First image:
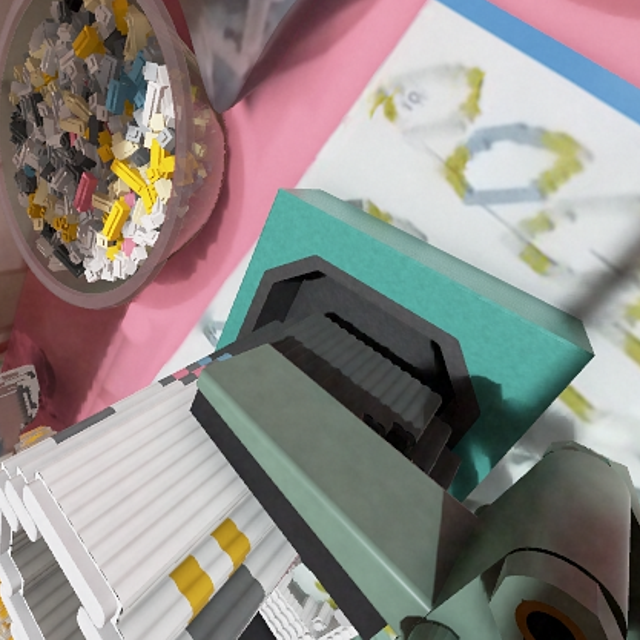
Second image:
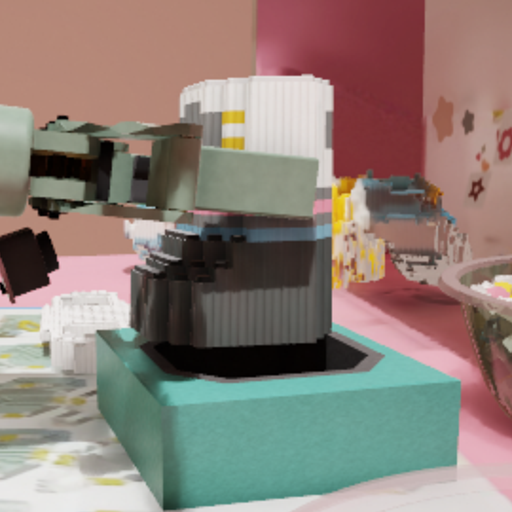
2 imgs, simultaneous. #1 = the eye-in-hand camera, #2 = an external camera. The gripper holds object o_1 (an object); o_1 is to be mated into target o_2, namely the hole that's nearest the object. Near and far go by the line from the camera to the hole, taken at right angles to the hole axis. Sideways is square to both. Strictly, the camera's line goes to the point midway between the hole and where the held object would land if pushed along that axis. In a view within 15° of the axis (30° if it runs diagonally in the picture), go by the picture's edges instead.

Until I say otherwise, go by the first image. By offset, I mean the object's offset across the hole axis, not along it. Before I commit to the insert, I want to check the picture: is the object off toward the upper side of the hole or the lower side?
It's off toward the lower side in the picture.

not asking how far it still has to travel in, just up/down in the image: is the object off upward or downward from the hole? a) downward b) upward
a

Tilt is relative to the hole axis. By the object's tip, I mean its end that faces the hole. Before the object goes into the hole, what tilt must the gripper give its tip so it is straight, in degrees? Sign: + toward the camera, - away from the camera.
-3°
